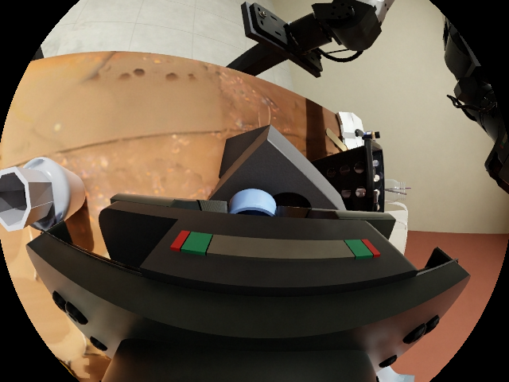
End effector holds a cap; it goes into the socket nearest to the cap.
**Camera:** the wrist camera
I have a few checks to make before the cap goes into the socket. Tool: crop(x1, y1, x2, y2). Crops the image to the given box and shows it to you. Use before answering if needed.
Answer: crop(170, 100, 350, 280)
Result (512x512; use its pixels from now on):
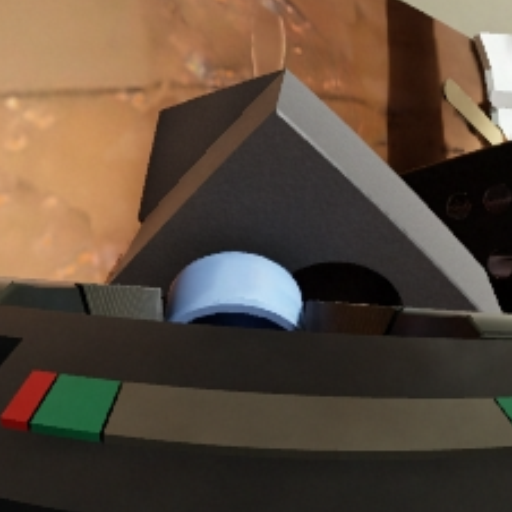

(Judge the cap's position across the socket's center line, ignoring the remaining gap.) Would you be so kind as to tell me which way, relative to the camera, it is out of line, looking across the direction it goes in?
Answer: Toward the camera

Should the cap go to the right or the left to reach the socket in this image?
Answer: The right

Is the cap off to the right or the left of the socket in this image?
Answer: The left

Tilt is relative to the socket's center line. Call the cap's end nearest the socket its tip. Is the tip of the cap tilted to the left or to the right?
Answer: The tip is tilted to the left.

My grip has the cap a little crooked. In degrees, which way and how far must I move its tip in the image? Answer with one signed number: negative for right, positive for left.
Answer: -6.8°
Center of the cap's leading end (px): (234, 302)
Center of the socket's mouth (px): (334, 320)
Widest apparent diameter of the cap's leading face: 129 px
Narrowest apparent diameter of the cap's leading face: 98 px
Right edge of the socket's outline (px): (403, 326)
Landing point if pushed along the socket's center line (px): (236, 295)
